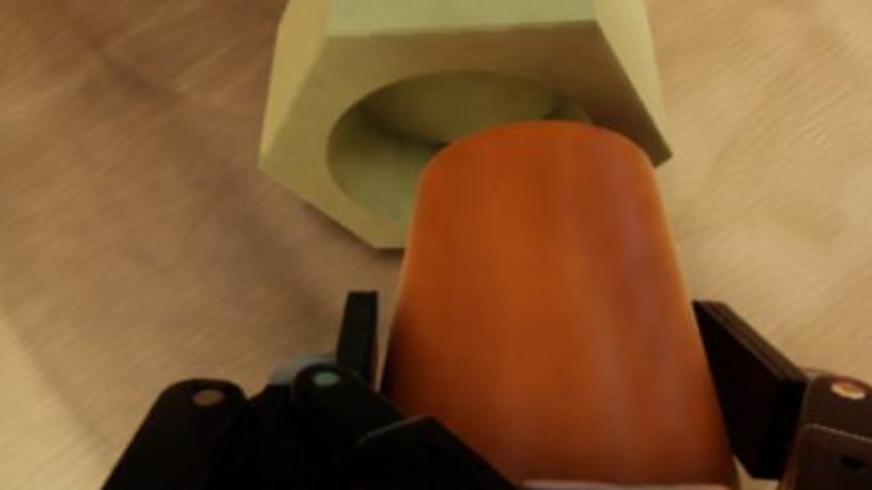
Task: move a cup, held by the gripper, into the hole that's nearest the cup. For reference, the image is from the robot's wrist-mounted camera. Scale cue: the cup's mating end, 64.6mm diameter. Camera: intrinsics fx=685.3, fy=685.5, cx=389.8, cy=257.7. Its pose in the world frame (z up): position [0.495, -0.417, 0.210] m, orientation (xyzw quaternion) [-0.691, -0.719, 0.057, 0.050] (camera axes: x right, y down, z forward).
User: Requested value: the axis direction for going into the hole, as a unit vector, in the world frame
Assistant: [-0.95, 0.00, -0.32]
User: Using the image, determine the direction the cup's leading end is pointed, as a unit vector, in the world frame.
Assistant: [-0.97, 0.01, -0.23]
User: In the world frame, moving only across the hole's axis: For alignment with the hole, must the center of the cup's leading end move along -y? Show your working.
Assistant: Move right ≈ -18.2 mm, along [-0.06, 0.99, 0.15]
Move to the far side ≈ 0.5 mm, along [0.31, 0.16, -0.94]
y: -18.2 × 0.99 + 0.5 × 0.16 = -17.9 mm
Final answer: yes
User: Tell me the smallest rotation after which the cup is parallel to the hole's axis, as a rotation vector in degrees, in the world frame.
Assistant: [0, -5, 1]
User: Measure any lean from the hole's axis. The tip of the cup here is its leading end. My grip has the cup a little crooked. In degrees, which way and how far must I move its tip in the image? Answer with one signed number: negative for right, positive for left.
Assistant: 2°
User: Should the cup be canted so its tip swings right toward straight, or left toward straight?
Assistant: Left
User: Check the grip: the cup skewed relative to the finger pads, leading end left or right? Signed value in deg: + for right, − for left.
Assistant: 2
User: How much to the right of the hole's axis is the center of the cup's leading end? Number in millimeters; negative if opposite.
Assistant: 18.2
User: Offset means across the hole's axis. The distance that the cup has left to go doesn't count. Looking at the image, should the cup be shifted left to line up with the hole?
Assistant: Yes
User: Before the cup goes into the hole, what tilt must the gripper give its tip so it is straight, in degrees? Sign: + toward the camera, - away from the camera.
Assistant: -5°
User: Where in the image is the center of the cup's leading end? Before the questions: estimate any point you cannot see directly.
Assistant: [532, 176]
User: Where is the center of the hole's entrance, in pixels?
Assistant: [459, 163]
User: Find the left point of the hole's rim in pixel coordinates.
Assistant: [329, 172]
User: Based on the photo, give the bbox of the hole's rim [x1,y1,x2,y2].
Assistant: [326, 69, 597, 230]
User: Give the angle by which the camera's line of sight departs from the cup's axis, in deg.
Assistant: 61 degrees
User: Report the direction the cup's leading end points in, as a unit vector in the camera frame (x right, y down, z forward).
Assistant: [0.05, -0.93, 0.37]
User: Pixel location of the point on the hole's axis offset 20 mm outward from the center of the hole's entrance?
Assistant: [460, 231]
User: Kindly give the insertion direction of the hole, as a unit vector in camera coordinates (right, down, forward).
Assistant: [0.04, -0.89, 0.46]
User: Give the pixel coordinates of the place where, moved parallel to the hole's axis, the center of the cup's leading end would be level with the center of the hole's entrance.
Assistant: [530, 158]
